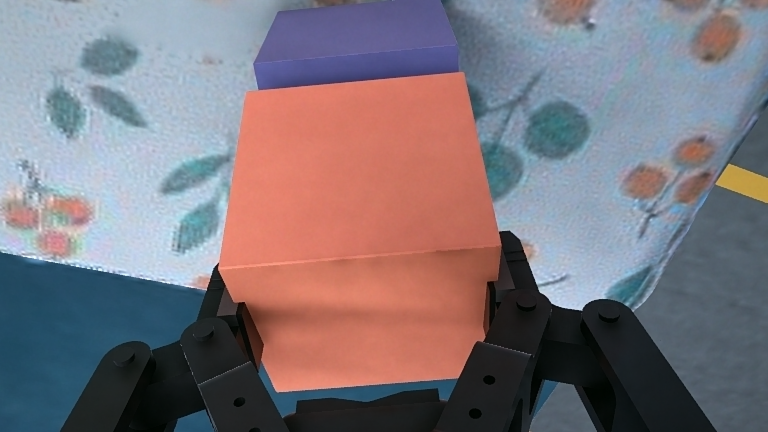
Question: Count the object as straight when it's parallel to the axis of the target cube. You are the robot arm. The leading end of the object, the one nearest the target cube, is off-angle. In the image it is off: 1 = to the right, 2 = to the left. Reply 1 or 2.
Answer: 2
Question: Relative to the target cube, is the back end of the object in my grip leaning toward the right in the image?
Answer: Yes
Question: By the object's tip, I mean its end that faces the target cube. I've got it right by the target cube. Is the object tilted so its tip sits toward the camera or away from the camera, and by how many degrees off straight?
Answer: Tip toward the camera, 16°
